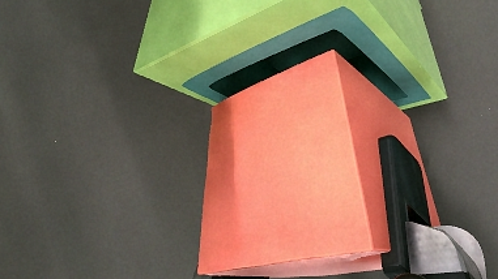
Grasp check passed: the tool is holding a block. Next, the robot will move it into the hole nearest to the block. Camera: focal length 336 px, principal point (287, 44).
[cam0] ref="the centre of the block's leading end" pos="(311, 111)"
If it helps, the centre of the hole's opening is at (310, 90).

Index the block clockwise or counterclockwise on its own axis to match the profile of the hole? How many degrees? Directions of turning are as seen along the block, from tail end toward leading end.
1° clockwise
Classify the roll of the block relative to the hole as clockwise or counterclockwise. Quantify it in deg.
1° counterclockwise
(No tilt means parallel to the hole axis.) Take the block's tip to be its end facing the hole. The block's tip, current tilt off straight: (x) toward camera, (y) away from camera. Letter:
y
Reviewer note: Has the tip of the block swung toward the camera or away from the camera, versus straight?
The tip has swung 5° away from the camera.
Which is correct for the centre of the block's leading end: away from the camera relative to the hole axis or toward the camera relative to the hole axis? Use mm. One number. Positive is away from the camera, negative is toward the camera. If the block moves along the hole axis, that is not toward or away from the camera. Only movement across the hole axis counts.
4.0
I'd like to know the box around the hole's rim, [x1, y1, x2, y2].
[199, 27, 409, 127]
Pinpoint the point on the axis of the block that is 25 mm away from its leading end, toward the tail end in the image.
(315, 171)
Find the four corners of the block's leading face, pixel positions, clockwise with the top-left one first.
(202, 105), (334, 47), (410, 117), (297, 150)
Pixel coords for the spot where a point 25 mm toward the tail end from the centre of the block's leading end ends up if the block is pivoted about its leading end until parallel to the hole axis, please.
(315, 173)
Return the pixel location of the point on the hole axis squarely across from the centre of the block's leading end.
(311, 107)
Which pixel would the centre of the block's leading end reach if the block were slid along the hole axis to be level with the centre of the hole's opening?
(310, 94)
